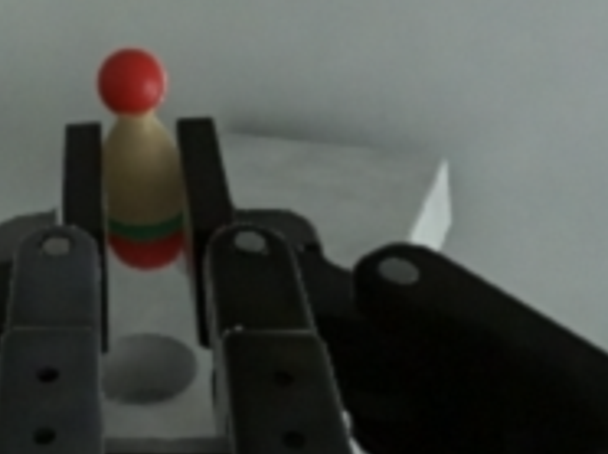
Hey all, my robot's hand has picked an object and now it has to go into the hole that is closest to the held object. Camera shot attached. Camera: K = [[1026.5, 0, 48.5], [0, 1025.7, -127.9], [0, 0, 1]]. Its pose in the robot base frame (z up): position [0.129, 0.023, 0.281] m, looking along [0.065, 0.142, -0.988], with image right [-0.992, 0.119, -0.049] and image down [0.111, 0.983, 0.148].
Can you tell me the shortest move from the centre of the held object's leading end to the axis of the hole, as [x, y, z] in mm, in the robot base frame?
[3.8, 0.0, -0.4]
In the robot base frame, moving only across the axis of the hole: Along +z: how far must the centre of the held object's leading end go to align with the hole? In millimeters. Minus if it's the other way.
-0.4
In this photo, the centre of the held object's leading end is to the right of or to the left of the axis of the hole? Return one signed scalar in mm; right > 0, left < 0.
3.8
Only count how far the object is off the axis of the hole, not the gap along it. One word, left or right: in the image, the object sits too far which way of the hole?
right
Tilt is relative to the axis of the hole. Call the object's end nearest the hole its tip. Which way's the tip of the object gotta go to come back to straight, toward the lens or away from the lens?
Toward
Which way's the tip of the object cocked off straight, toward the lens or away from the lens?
Away
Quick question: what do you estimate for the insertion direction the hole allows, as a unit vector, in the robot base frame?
[0.00, 1.00, 0.00]
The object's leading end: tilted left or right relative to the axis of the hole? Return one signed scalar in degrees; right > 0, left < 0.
-1
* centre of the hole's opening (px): (140,367)
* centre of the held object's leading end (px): (148,250)
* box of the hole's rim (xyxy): [84, 333, 198, 405]
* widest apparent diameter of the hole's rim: 114 px
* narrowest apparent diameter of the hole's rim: 71 px
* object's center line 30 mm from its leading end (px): (133,102)
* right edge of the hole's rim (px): (198,362)
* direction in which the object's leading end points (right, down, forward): [0.11, 0.95, 0.28]
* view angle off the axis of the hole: 56°
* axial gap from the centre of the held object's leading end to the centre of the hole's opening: 23.0 mm
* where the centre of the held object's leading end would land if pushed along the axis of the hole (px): (161,367)
